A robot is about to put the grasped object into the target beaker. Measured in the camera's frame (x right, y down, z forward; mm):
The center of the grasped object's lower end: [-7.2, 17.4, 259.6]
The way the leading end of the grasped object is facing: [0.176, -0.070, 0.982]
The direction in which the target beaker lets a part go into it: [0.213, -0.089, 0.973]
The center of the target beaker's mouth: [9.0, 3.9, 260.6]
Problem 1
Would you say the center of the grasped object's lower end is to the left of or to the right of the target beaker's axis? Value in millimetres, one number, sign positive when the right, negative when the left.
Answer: -15.4

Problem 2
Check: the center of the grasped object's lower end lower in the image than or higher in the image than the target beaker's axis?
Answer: lower

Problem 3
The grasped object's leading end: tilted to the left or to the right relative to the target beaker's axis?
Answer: left

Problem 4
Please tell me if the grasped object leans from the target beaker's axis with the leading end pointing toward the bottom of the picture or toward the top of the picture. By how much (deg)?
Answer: down, 1°
